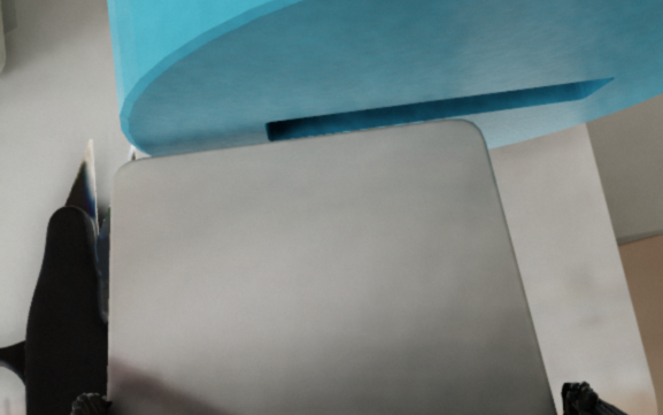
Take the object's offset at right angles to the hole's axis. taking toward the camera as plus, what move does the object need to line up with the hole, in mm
-3.4 mm
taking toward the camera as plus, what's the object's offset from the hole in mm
+3.4 mm
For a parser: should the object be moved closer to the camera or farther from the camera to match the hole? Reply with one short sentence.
It should be moved farther from the camera.
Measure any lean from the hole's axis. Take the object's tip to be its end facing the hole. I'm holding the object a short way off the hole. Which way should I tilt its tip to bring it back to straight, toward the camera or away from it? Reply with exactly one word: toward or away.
toward
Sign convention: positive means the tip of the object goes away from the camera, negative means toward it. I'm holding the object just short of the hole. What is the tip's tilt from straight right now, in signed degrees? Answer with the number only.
13.6
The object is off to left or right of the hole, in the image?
Left
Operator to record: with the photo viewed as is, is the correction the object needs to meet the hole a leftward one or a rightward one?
Rightward
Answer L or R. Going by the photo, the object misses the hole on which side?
L
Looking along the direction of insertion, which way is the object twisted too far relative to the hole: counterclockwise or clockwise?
counterclockwise
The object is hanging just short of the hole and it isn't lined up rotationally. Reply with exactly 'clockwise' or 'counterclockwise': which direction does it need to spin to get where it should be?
clockwise
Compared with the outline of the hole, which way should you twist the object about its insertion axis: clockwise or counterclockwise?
Twist it clockwise.
